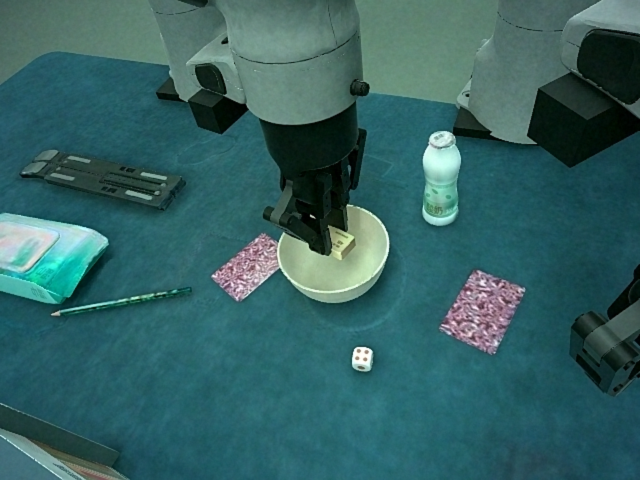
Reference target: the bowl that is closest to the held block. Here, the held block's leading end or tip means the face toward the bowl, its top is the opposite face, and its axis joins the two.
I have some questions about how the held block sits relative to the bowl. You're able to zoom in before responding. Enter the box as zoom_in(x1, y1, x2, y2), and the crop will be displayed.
zoom_in(240, 150, 450, 360)
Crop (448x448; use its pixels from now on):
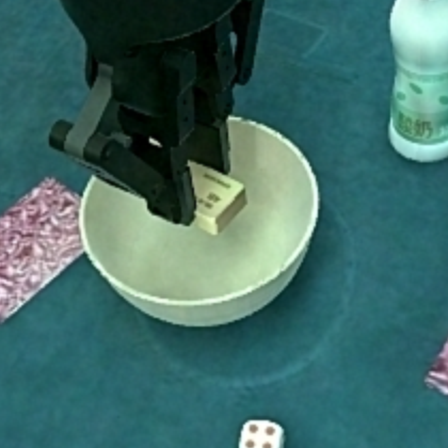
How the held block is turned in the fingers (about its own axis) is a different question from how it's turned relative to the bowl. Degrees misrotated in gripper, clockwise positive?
+7°
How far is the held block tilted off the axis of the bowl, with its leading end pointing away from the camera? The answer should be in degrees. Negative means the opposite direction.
-1
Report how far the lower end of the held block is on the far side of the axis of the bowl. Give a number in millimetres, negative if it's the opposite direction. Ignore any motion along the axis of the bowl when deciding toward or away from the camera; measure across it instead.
-1.5
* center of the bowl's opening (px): (196, 202)
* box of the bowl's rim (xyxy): [84, 118, 312, 299]
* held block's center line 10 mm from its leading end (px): (194, 188)
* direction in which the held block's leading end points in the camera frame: [0.16, 0.64, 0.75]
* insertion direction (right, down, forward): [0.15, 0.63, 0.76]
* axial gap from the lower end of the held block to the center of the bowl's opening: 2.2 mm
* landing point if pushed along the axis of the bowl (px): (198, 204)
